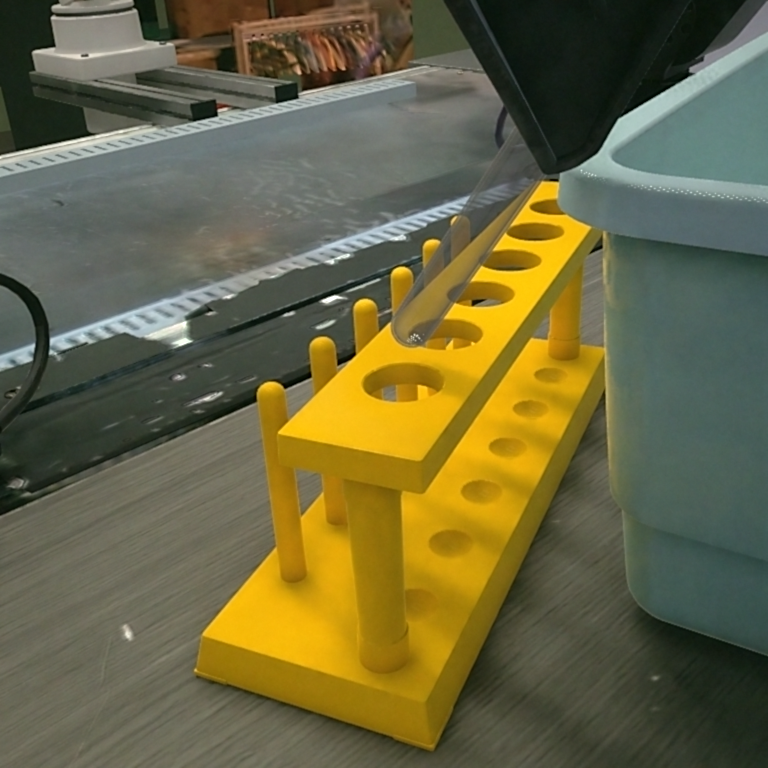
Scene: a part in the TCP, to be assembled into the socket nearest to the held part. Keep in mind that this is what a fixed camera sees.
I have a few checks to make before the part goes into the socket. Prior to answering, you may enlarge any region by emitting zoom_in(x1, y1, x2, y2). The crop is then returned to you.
zoom_in(310, 190, 620, 500)
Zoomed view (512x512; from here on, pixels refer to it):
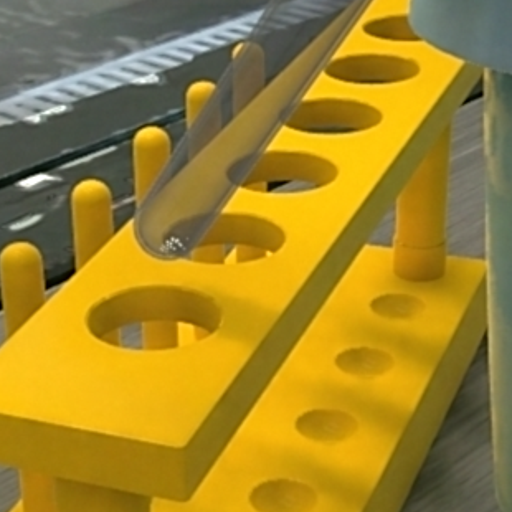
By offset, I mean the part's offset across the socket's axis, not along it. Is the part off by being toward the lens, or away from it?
Away from the lens, 10 mm.
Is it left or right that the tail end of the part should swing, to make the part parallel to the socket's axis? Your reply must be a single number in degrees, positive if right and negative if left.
-28
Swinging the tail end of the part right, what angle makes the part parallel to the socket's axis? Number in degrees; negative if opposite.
-28
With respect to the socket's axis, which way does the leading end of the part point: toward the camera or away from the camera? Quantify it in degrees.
away, 21 degrees
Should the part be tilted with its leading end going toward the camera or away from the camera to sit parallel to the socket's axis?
toward
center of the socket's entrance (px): [154, 316]
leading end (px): [152, 247]
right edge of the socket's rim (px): [222, 313]
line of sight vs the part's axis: 50 degrees
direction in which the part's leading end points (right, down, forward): [-0.42, 0.61, 0.68]
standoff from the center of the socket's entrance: 7 mm
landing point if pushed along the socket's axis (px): [154, 287]
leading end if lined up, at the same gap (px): [152, 275]
